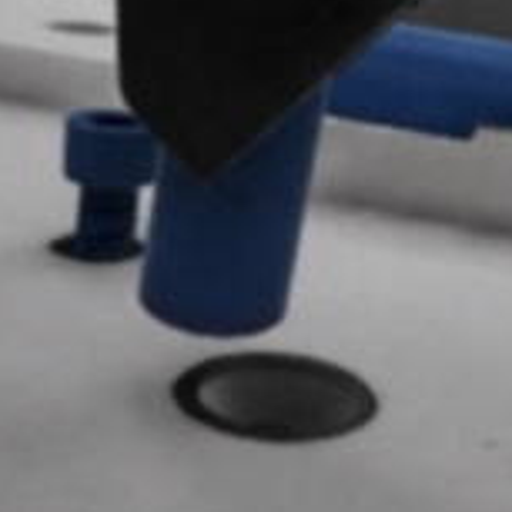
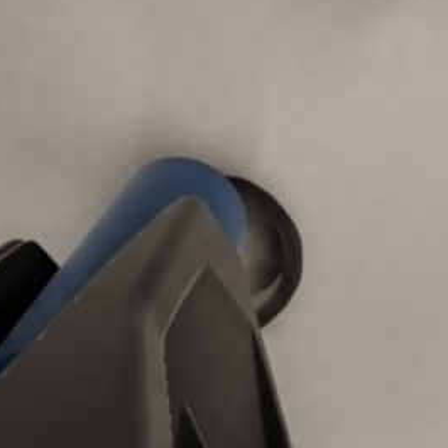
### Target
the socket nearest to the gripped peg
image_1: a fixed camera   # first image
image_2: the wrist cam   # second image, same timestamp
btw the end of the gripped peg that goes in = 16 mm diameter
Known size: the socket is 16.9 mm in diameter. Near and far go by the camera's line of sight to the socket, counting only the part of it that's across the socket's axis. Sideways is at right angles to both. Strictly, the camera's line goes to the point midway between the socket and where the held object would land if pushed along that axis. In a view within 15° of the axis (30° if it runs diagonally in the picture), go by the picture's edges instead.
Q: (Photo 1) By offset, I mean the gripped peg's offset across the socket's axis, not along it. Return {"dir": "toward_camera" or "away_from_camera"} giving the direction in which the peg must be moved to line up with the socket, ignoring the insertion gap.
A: {"dir": "toward_camera"}
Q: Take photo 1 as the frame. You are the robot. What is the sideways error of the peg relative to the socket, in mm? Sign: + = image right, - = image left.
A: -7.9 mm
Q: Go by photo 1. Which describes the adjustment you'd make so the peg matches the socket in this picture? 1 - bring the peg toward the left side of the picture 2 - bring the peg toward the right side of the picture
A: 2
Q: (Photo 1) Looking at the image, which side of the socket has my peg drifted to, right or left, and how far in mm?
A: Left, 7.9 mm
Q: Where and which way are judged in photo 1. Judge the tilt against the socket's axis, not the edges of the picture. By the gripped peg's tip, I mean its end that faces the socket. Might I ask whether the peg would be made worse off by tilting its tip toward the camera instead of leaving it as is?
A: No
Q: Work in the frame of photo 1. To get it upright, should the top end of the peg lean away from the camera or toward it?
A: away
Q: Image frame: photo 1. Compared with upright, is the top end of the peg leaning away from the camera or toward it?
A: toward
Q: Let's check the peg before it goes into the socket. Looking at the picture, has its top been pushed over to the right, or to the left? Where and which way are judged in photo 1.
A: Right
